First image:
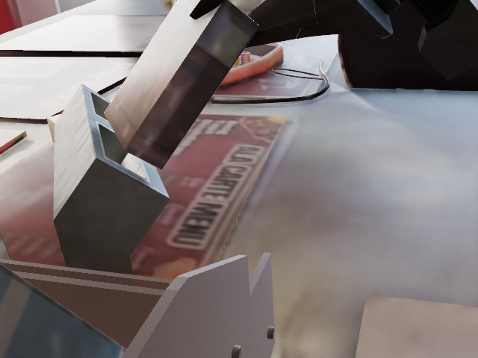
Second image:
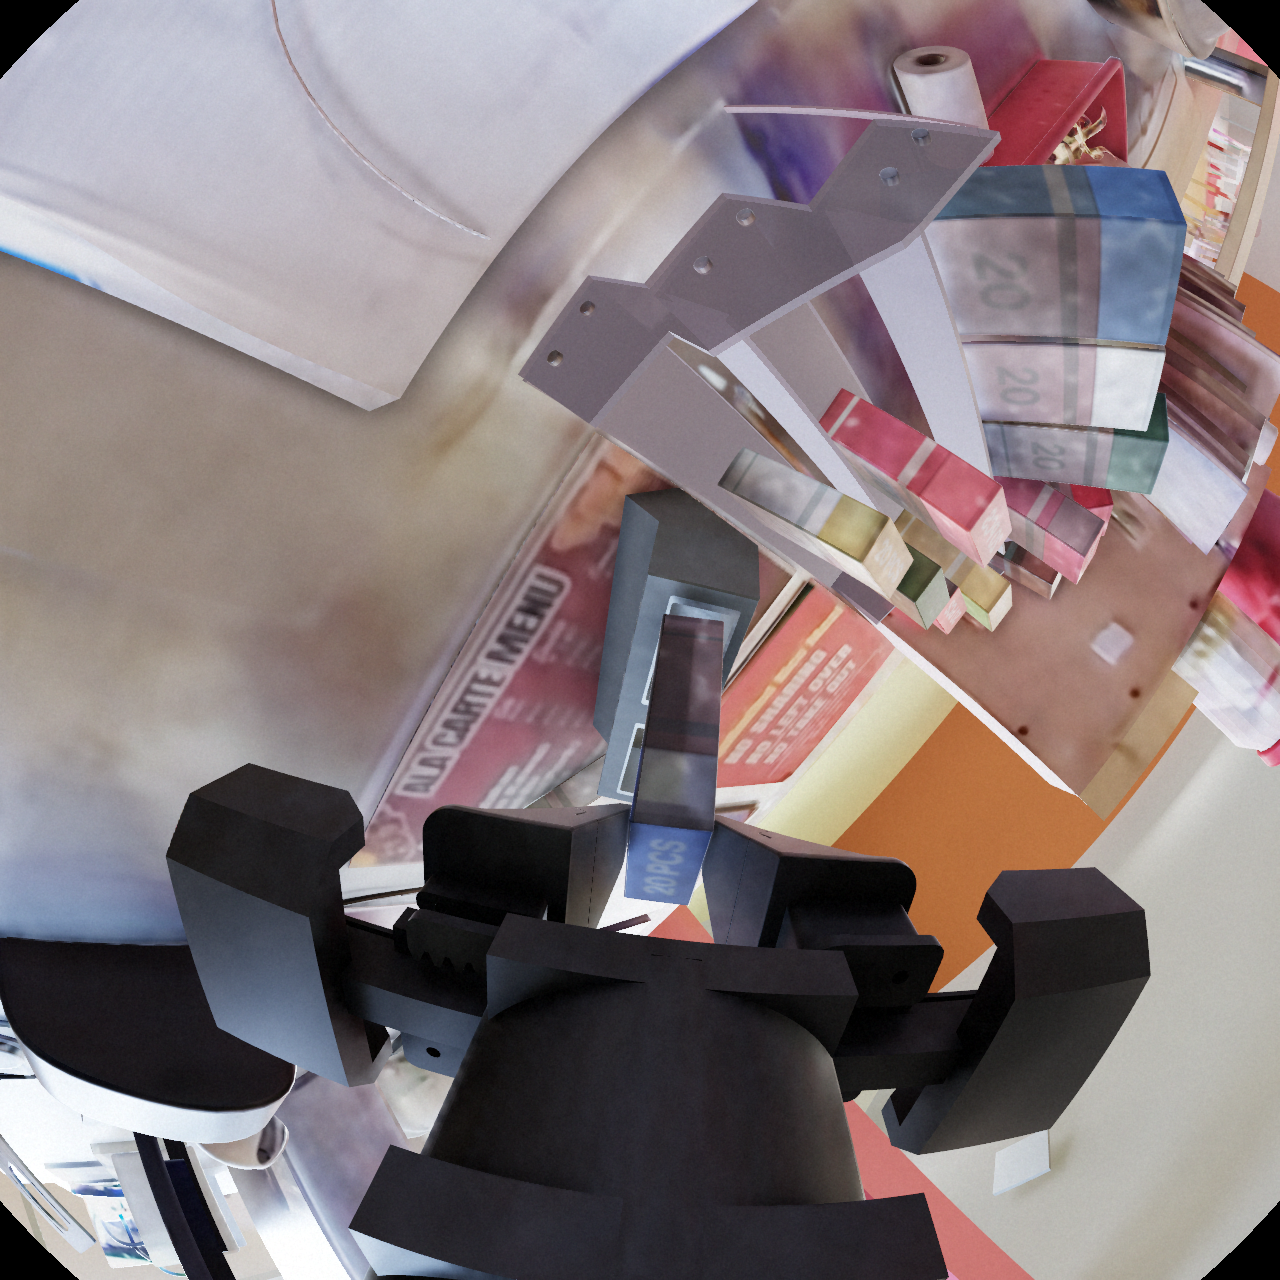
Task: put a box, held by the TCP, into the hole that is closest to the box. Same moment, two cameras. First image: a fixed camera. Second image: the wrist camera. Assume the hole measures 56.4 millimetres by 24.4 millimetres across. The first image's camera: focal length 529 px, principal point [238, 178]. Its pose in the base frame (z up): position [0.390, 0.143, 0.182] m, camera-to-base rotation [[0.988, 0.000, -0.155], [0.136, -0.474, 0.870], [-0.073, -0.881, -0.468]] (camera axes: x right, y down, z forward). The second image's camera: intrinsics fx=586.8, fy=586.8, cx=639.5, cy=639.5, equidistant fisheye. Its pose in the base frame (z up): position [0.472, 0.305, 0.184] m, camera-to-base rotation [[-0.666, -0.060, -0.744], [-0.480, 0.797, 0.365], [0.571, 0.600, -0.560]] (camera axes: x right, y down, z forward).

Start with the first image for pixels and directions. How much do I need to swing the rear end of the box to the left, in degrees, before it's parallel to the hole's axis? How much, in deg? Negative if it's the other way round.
-1
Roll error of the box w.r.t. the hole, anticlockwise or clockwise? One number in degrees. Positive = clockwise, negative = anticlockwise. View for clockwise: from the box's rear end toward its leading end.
-7
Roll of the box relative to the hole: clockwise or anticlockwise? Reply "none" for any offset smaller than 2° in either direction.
Anticlockwise
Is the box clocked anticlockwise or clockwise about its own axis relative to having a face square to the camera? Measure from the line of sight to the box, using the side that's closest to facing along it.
Anticlockwise
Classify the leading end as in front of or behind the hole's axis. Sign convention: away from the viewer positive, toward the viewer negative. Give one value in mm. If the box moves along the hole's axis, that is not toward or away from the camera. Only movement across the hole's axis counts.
-3.0
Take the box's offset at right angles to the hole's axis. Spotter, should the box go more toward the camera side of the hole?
No
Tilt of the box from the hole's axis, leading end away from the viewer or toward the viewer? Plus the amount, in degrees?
0°
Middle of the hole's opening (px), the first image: [121, 149]
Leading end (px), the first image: [131, 140]
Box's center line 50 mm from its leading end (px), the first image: [183, 61]
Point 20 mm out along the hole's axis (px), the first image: [142, 119]
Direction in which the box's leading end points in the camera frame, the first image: [-0.57, 0.80, 0.15]
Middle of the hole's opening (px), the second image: [687, 661]
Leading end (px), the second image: [685, 669]
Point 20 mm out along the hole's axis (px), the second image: [682, 698]
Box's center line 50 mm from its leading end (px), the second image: [674, 775]
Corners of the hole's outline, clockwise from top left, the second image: [672, 602], [735, 617], [699, 711], [645, 699]
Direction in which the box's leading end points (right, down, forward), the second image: [0.13, -0.67, 0.73]
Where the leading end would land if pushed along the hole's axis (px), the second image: [687, 655]
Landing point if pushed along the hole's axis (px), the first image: [122, 152]
